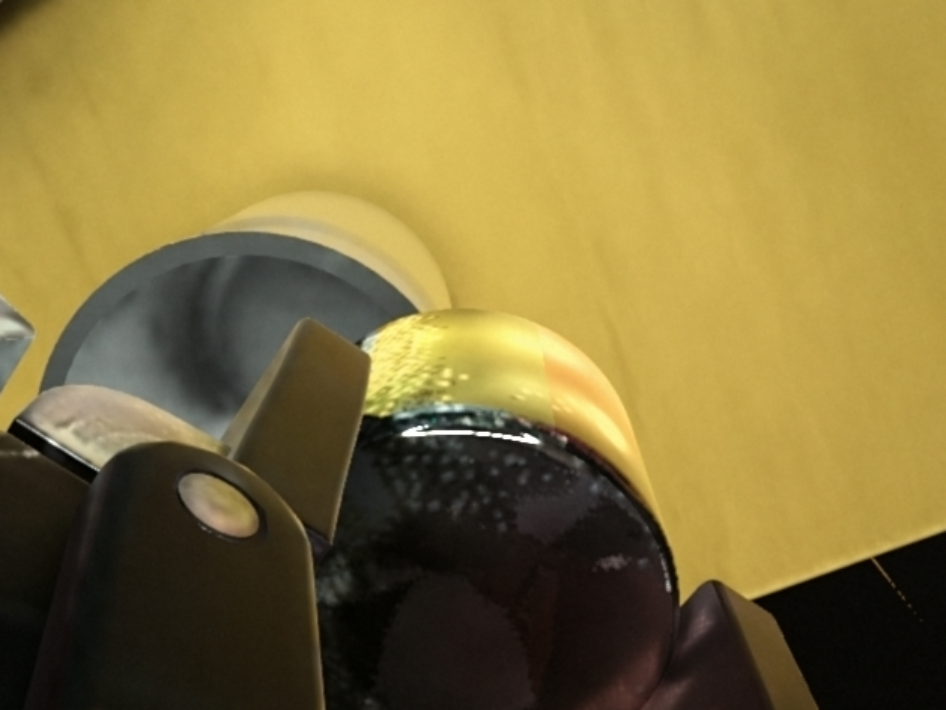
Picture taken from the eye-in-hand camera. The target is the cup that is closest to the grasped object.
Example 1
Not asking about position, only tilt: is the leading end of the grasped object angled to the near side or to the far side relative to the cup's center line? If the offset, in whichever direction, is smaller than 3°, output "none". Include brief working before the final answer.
Leading end at (462, 470)
30 mm back along its center line: (462, 612)
If it were straight, that would be at (467, 585)
The difference has a component of 27.8 px to the far side
At about 11.06 px/mm, that's 27.8 / 11.06 = 2.5 mm
Its tail end leans asin(2.5 / 30) = 5° that way, so its leading end points to the near side
=> Near side
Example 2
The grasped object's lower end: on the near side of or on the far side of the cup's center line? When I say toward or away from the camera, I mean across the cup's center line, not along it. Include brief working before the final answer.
Leading end at (462, 470), cup at (251, 450)
Gap along the axis ≈ 23.4 mm
Pushed straight in, it lands at (459, 411)
Its miss has a component of 89.4 px to the near side
Scale that way ≈ 7.4 px/mm
Offset = 89.4 / 7.4 = 12.1 mm
=> Near side
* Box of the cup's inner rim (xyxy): [58, 254, 448, 633]
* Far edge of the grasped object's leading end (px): (420, 616)
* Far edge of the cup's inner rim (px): (209, 627)
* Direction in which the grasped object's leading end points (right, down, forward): [0.07, -0.27, 0.96]
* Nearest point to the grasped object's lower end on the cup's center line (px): (218, 514)
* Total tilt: 5°
